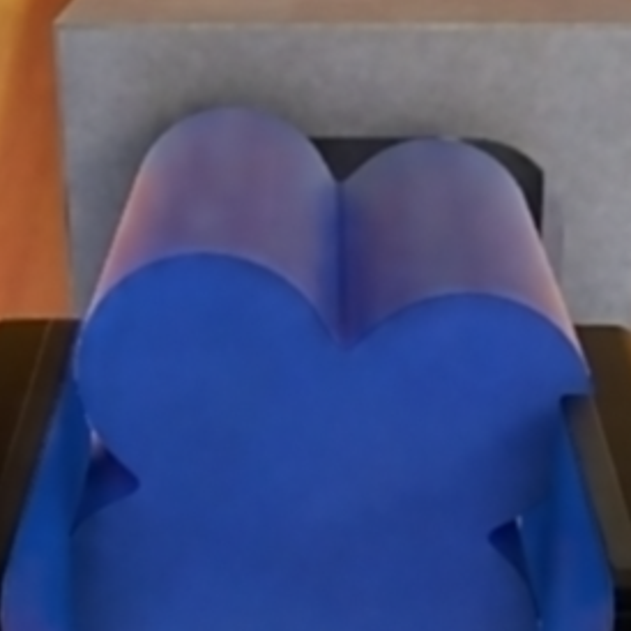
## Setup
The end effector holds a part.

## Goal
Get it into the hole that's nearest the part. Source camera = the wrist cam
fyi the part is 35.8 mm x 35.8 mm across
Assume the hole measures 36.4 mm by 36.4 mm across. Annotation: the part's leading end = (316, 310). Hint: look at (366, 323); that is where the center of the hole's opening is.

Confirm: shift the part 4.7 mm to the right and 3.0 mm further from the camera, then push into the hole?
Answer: Not yet. Twist the part 9.1 deg anticlockwise, as seen from its tail end. Then make that move, and guide it straight in.
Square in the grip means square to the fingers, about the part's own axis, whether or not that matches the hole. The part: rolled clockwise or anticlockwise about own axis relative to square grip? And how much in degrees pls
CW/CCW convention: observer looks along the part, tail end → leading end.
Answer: 8.9 deg clockwise
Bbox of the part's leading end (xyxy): [102, 91, 548, 508]
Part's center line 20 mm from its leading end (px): (315, 399)
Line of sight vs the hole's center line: 21.2 deg
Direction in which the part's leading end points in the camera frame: [0.02, -0.38, 0.92]
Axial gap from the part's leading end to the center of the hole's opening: 4.6 mm
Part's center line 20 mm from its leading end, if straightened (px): (312, 397)
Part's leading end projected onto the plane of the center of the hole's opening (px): (317, 293)
